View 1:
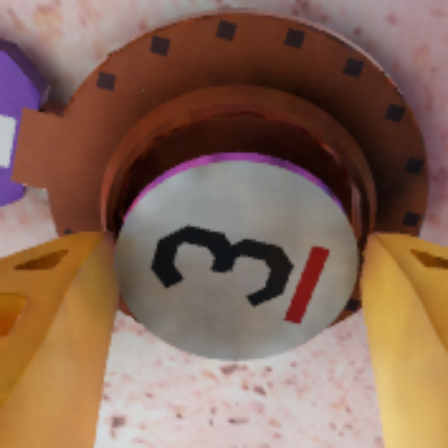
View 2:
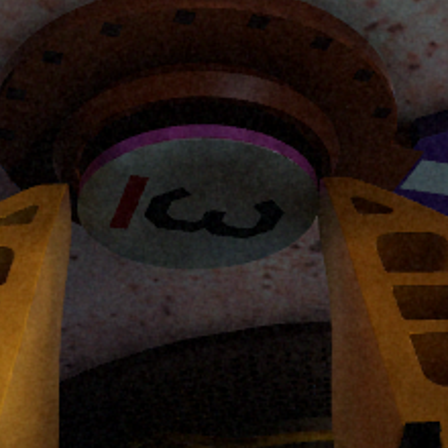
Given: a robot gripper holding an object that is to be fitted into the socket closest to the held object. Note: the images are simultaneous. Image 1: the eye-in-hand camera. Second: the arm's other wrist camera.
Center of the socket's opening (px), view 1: (238, 225)
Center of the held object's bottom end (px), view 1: (237, 256)
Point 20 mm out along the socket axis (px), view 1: (236, 306)
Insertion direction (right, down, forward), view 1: [-0.01, -0.37, 0.93]
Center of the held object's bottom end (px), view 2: (199, 193)
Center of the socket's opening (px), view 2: (198, 178)
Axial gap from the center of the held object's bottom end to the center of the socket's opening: 0.49 cm
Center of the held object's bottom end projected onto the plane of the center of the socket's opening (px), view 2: (199, 169)
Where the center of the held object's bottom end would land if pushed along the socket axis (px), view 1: (237, 239)
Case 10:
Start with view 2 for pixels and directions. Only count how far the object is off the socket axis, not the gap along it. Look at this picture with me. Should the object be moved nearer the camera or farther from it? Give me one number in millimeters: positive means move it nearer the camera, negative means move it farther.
-2.8 mm
